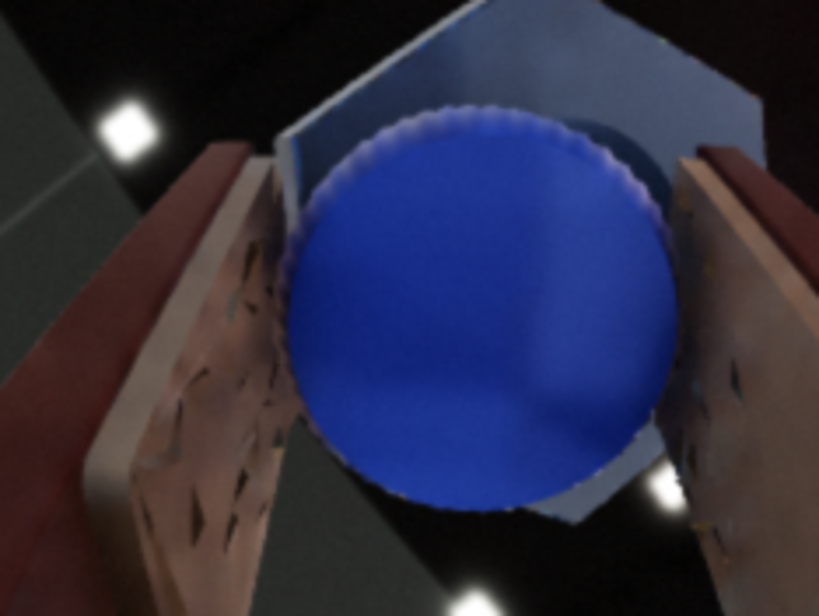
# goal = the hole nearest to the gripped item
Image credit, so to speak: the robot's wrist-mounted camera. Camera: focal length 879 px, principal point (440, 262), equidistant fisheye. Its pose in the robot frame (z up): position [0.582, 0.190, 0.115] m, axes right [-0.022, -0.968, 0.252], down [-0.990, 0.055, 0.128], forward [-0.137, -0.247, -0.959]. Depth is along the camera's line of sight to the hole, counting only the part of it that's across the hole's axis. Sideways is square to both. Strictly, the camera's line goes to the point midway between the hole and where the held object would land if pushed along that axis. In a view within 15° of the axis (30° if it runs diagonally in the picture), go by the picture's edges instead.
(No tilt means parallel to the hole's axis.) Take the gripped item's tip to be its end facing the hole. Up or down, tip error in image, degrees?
Up 9°
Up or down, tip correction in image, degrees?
Down 9°
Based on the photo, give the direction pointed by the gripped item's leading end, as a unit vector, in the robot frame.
[0.06, -0.23, -0.97]
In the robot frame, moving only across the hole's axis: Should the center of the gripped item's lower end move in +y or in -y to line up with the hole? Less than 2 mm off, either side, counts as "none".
-y
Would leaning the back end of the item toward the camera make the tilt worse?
Yes
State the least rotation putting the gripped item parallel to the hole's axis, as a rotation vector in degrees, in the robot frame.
[13, 4, 0]
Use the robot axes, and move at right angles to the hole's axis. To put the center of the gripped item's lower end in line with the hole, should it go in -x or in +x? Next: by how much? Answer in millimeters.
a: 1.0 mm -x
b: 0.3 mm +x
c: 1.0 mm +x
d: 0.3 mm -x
a
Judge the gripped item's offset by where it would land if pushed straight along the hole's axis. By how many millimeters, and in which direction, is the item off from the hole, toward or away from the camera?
14.5 mm toward the camera
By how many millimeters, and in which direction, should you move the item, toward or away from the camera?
14.5 mm away from the camera
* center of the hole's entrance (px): (563, 259)
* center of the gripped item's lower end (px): (472, 282)
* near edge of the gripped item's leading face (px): (308, 212)
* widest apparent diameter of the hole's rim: 282 px
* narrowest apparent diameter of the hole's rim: 257 px
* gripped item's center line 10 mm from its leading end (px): (479, 312)
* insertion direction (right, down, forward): [-0.25, -0.13, 0.96]
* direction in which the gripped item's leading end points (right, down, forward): [-0.02, -0.20, 0.98]
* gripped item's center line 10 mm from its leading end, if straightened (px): (510, 302)
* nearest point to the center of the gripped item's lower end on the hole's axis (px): (632, 282)
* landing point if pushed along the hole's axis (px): (426, 258)
